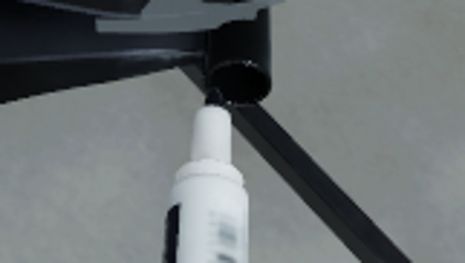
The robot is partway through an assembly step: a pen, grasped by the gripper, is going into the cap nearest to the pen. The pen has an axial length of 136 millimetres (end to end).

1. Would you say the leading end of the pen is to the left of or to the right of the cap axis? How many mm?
4.8 mm left
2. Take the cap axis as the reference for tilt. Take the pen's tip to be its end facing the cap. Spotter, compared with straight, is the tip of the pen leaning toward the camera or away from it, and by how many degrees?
Away from the camera, 3°
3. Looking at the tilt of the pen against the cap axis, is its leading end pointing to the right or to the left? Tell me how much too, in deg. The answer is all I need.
1 degree left
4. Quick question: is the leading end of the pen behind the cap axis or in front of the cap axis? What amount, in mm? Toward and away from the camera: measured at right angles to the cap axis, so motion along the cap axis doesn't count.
2.0 mm in front
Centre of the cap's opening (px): [237, 85]
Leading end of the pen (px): [213, 89]
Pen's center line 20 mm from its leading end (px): [209, 168]
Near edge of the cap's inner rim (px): [239, 64]
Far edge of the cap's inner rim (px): [236, 103]
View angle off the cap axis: 49 degrees
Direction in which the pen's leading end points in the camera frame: [0.00, -0.89, 0.45]
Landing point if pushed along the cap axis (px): [214, 76]
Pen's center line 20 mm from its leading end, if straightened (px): [208, 171]
